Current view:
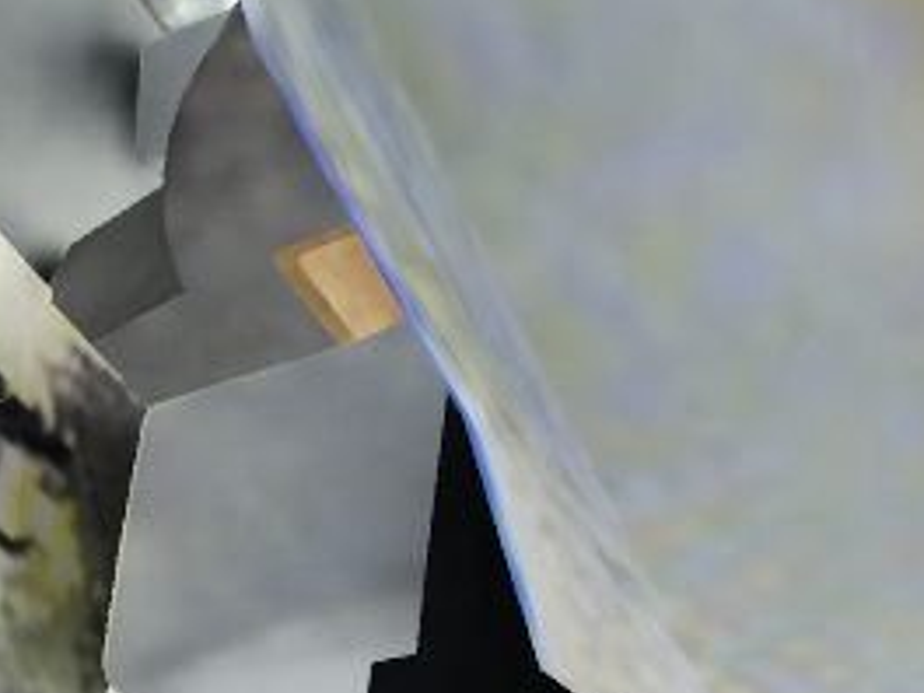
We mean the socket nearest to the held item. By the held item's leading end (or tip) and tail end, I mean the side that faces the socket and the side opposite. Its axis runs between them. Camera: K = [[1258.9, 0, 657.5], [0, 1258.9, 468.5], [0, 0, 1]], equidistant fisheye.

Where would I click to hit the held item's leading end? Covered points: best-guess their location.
(415, 396)
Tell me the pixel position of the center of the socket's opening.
(546, 277)
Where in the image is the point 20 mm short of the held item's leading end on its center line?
(412, 526)
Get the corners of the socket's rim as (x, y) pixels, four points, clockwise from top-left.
(291, 255), (723, 116), (808, 305), (411, 406)
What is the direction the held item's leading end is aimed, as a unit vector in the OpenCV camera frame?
[-0.10, -0.79, 0.60]
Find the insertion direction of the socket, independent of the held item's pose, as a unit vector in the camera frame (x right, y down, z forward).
[0.05, -0.78, 0.63]
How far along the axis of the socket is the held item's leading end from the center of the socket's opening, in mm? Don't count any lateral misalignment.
22.6 mm
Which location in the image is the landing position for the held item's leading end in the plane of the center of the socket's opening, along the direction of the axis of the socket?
(445, 275)
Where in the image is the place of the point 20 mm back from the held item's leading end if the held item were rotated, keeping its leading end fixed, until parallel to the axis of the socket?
(385, 523)
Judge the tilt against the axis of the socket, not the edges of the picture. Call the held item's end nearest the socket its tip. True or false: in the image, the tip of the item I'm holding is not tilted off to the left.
False
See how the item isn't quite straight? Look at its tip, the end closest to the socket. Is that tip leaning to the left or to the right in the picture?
Left
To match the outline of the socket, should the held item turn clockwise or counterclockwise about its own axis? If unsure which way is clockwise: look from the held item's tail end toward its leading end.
counterclockwise
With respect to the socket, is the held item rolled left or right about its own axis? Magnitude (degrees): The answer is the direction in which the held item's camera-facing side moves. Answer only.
3° right
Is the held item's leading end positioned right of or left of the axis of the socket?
left
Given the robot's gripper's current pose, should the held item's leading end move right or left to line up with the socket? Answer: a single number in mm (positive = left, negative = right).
-13.8
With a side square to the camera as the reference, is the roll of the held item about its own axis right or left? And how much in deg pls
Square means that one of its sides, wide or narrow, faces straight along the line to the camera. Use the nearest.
29° left
